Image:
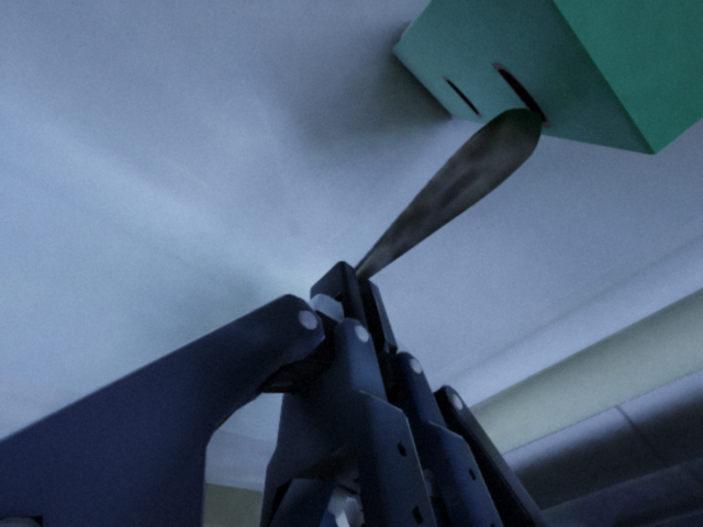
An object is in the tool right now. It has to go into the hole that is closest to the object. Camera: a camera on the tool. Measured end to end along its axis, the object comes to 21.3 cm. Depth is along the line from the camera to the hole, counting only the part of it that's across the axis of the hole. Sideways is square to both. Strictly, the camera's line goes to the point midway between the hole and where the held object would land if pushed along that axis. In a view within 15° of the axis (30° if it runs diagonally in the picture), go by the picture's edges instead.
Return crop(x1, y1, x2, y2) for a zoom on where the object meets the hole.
crop(330, 0, 630, 300)
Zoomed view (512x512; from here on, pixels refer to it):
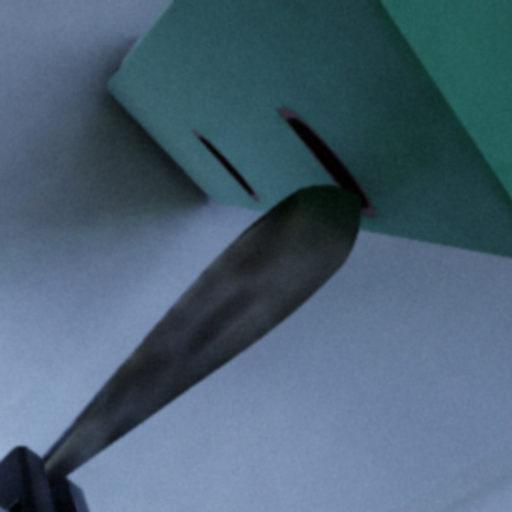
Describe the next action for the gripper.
Tilt the object's tail end 5° right and 6° farther from the camera, pivoting on its leading end. Move the object 8 mm left and 2 mm farther from the camera. Then slide it straight in.
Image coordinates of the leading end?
[356, 198]
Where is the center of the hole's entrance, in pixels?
[332, 165]
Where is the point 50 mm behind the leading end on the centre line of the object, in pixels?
[157, 372]
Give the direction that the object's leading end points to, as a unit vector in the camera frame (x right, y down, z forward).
[0.71, -0.64, -0.30]
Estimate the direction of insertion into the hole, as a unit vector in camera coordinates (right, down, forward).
[0.62, -0.67, -0.40]
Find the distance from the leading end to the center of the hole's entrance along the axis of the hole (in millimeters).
2 mm
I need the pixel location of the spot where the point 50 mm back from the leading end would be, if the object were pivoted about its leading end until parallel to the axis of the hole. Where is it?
[170, 384]
